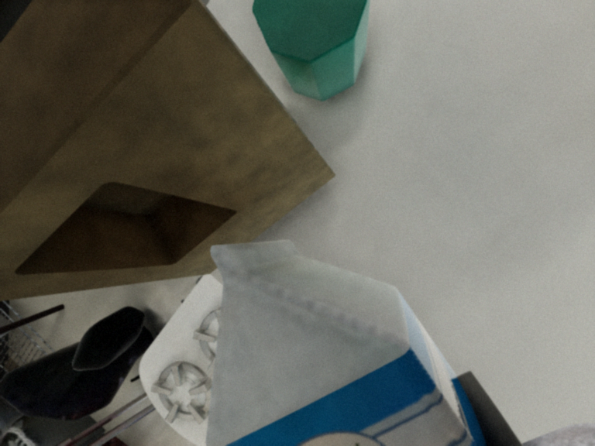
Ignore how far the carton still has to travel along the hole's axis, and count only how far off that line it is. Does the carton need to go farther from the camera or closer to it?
Farther from the camera, by 7.4 mm.
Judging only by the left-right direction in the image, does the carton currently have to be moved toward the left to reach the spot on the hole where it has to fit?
Yes
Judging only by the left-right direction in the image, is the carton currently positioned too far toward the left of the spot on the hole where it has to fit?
No
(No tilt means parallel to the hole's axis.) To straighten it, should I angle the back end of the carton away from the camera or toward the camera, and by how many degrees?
Toward the camera, 4 degrees
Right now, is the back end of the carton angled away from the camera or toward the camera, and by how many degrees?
Away from the camera, 4 degrees
